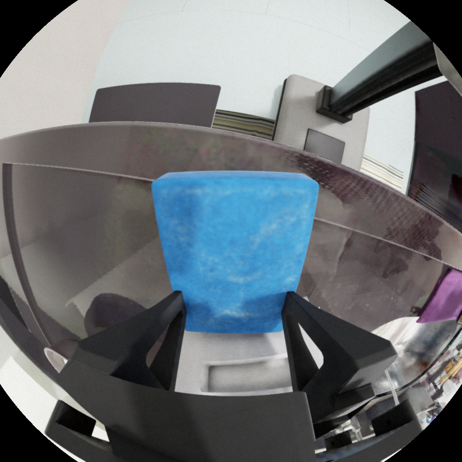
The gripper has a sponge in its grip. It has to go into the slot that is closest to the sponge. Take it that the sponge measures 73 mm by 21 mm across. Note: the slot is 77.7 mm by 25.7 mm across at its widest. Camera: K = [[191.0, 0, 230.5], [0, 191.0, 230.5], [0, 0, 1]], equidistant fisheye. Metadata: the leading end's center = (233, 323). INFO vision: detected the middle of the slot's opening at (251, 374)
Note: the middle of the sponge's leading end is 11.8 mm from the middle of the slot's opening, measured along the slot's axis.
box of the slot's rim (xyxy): [199, 349, 309, 392]
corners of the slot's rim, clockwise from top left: (201, 361), (303, 349), (309, 382), (199, 392)
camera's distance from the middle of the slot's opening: 14.8 cm
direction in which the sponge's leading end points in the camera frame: [0.00, 0.88, 0.47]
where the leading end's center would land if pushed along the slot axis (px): (237, 328)
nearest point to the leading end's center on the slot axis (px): (248, 372)

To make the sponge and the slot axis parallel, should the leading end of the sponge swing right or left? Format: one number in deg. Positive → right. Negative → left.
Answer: 15

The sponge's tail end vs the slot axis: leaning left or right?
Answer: right

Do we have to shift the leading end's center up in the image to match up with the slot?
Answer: no

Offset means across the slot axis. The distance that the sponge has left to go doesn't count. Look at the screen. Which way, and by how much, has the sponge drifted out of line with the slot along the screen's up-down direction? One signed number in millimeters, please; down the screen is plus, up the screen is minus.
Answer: -39.5 mm

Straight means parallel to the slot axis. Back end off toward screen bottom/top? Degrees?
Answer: Toward screen top, 10°
